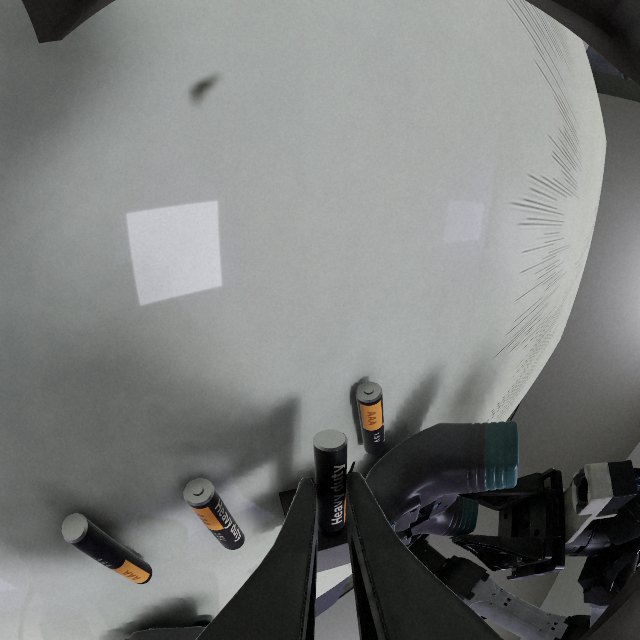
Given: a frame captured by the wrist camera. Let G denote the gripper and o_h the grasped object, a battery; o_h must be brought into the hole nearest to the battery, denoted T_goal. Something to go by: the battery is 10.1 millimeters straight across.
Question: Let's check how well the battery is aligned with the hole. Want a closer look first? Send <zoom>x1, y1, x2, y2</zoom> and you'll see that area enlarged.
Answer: <zoom>290, 450, 390, 550</zoom>
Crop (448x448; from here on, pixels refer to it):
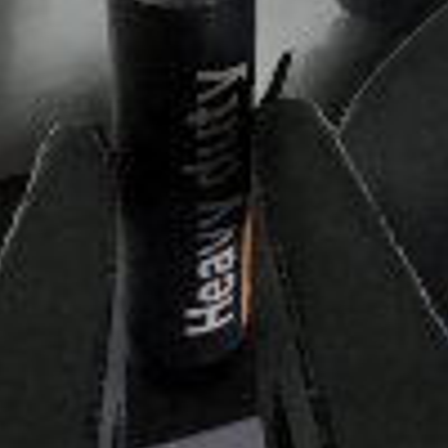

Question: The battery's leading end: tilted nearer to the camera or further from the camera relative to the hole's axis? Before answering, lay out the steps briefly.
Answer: Leading end at (186, 329)
30 mm back along its center line: (182, 97)
If it were straight, that would be at (189, 166)
The difference has a component of 73.5 px further from the camera
At about 11.99 px/mm, that's 73.5 / 11.99 = 6.1 mm
Its rear end leans asin(6.1 / 30) = 12° that way, so its leading end points nearer to the camera
Answer: Nearer

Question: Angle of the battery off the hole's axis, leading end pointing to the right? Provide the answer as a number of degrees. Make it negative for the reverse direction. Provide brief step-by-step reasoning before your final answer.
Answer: Leading end at (186, 329)
30 mm back along its center line: (182, 97)
If it were straight, that would be at (189, 166)
The difference has a component of 7.3 px to the left
At about 14.52 px/mm, that's 7.3 / 14.52 = 0.5 mm
Its rear end leans asin(0.5 / 30) = 1° that way, so its leading end points to the right
Answer: 1

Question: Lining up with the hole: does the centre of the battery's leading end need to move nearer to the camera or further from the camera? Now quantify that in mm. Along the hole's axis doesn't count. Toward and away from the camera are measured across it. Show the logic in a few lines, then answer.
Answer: Leading end at (186, 329), hole at (186, 337)
Gap along the axis ≈ 1.3 mm
Pushed straight in, it lands at (186, 335)
Its miss has a component of 2.7 px further from the camera
Scale that way ≈ 10.23 px/mm
Offset = 2.7 / 10.23 = 0.3 mm
Answer: 0.3 mm nearer
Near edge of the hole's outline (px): (185, 393)
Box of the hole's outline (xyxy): [123, 284, 249, 393]
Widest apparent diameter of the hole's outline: 127 px
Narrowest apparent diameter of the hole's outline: 109 px
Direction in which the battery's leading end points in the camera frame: [0.03, 0.95, 0.32]
